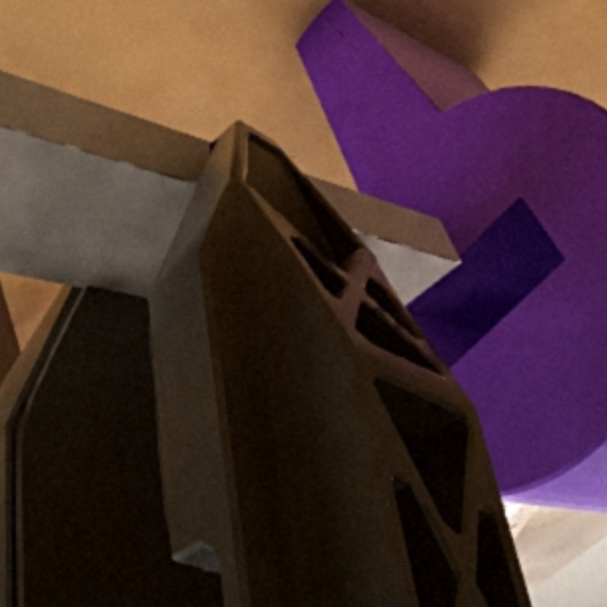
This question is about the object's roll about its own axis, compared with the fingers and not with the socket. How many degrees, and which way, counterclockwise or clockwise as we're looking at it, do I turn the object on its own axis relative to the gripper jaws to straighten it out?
1.7 degrees clockwise
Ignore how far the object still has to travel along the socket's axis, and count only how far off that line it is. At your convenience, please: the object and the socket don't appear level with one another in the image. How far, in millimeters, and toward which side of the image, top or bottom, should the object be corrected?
Toward the top, 3.1 mm
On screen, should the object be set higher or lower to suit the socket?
higher
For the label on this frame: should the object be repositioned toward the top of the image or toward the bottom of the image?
Top
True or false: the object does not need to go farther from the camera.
True
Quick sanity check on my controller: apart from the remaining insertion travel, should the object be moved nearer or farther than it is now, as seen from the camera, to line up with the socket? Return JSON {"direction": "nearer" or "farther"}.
{"direction": "nearer"}
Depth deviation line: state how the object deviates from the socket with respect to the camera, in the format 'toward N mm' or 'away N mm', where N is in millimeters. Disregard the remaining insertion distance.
away 5.9 mm
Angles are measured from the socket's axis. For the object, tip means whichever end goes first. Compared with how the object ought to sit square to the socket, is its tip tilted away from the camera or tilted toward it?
Away from the camera
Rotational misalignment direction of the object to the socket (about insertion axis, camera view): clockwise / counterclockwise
clockwise
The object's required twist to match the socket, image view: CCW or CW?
CCW
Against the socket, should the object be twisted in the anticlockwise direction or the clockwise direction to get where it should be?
anticlockwise
